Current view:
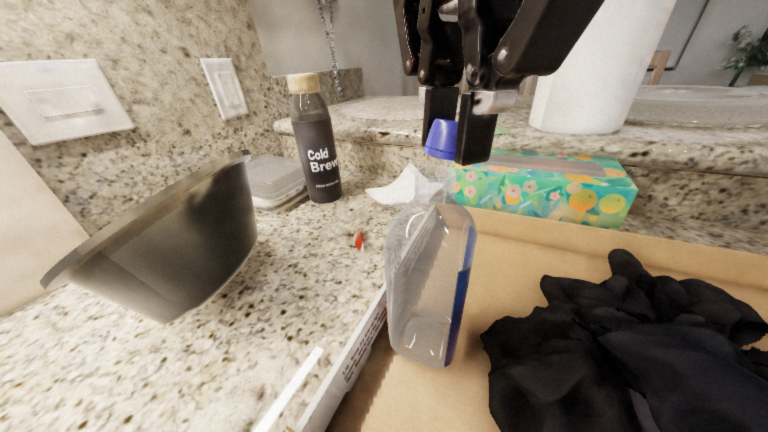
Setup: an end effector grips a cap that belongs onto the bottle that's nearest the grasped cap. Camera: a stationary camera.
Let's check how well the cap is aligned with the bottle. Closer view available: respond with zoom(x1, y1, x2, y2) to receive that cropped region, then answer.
zoom(380, 100, 490, 210)
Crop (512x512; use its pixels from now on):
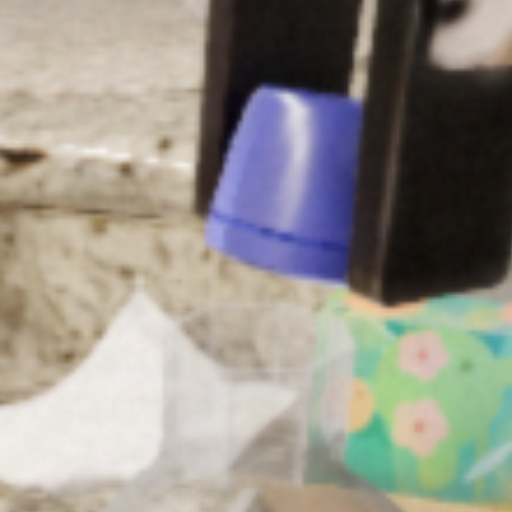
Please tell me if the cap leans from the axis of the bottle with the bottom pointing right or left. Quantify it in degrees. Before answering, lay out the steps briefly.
Bottom at [314, 264]
20 mm back along its center line: [352, 113]
If it were straight, that would be at [326, 115]
The difference has a component of 27.3 px right
At about 7.89 px/mm, that's 27.3 / 7.89 = 3.5 mm
Its top leans asin(3.5 / 20) = 10° that way, so its bottom points left
=> Left, 10°
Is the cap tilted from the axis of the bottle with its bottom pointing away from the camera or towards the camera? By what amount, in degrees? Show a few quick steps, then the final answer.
If it were straight, the cap would be seen about 71° from end-on
It's seen about 81° from end-on
Its top leans 81 - 71 = 10° away from the camera, so its bottom points towards the camera
=> Towards, 10°
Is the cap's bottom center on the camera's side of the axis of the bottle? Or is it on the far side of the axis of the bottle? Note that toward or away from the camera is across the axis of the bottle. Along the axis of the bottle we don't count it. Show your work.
Bottom at [314, 264], bottle at [256, 335]
Gap along the axis ≈ 5.4 mm
Pushed straight on, it lands at [311, 301]
Its miss has a component of 34.9 px away from the camera
Scale that way ≈ 2.75 px/mm
Offset = 34.9 / 2.75 = 12.7 mm
=> Far side
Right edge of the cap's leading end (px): [430, 286]
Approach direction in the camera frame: [0.06, 0.84, 0.54]
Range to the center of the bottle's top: 16.0 cm
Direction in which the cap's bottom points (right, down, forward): [-0.14, 0.90, 0.42]
